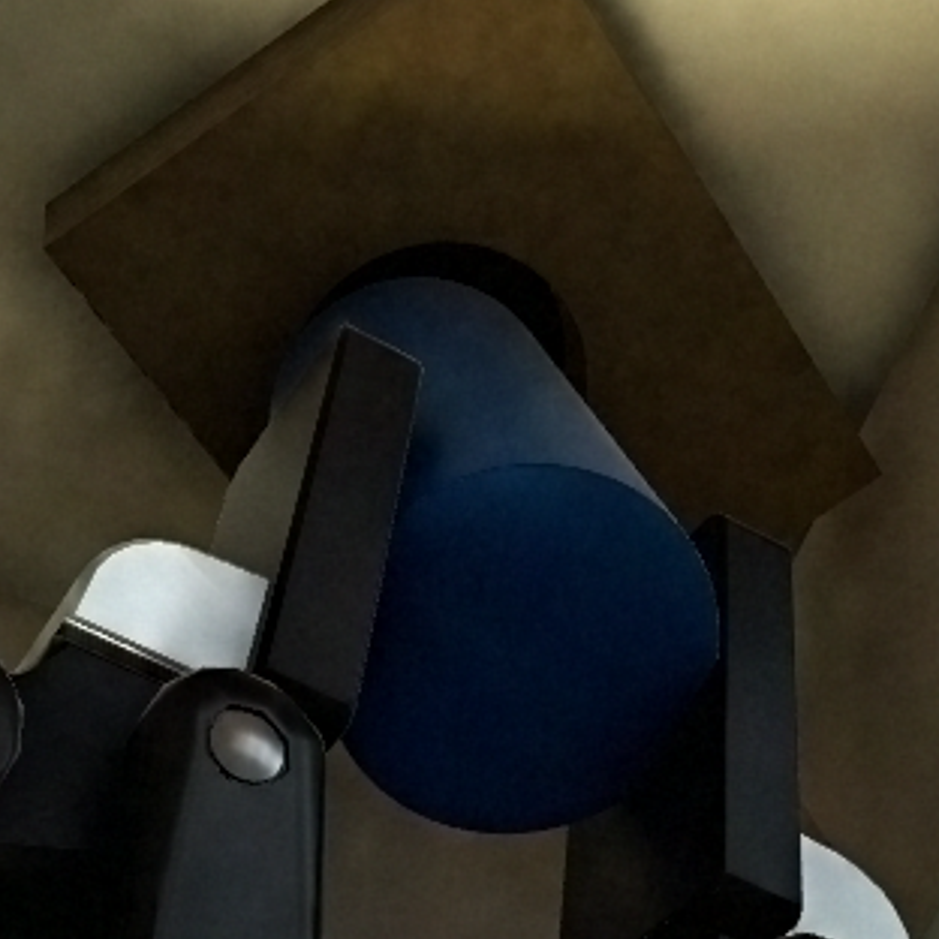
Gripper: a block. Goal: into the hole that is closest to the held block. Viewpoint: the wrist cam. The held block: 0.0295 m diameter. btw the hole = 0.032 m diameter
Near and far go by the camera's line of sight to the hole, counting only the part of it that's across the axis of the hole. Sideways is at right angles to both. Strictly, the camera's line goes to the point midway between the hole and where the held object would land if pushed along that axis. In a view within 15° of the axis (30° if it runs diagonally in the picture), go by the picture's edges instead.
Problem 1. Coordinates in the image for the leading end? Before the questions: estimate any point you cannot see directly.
[413, 416]
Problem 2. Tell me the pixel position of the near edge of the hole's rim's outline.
[372, 259]
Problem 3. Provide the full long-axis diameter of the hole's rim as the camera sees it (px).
307 px
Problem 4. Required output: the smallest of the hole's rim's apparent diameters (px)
282 px
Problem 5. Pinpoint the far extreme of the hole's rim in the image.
[499, 513]
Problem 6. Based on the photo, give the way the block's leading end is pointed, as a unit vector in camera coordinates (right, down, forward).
[-0.14, -0.31, 0.94]
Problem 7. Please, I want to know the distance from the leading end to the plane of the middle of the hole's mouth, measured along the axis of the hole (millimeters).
3.7 mm
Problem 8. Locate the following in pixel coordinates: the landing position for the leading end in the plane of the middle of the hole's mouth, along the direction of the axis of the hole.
[407, 404]
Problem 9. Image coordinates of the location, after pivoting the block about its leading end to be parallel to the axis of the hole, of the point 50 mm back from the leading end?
[519, 639]
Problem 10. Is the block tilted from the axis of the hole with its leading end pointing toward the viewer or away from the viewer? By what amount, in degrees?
away, 4°
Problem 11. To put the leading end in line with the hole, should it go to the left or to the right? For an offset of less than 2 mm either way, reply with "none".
right
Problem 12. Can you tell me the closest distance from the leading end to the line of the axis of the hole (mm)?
3.5 mm
